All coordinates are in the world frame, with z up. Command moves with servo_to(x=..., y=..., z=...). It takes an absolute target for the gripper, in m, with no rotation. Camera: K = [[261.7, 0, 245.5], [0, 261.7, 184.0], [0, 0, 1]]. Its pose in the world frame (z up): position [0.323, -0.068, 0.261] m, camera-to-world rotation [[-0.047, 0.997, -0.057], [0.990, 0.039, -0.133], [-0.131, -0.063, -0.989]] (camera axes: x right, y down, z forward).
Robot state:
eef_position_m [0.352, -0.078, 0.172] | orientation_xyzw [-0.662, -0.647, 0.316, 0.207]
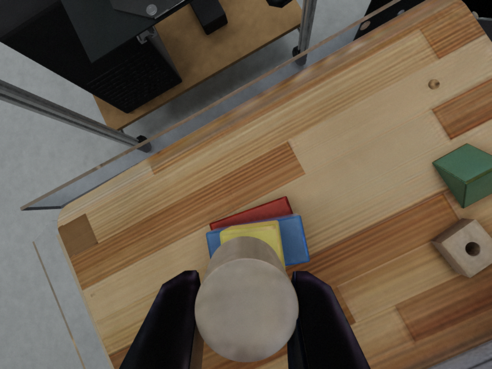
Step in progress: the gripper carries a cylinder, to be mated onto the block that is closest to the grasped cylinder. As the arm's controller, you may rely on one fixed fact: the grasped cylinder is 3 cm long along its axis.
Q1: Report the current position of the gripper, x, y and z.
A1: [0.352, -0.078, 0.172]
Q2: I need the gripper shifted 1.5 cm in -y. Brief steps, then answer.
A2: Now at [0.352, -0.078, 0.172]
Move by [0.000, -0.015, 0.000]
x: 0.352 + 0.000 = 0.352
y: -0.078 - 0.015 = -0.093
z: 0.172 + 0.000 = 0.172
Answer: servo_to(x=0.352, y=-0.093, z=0.172)
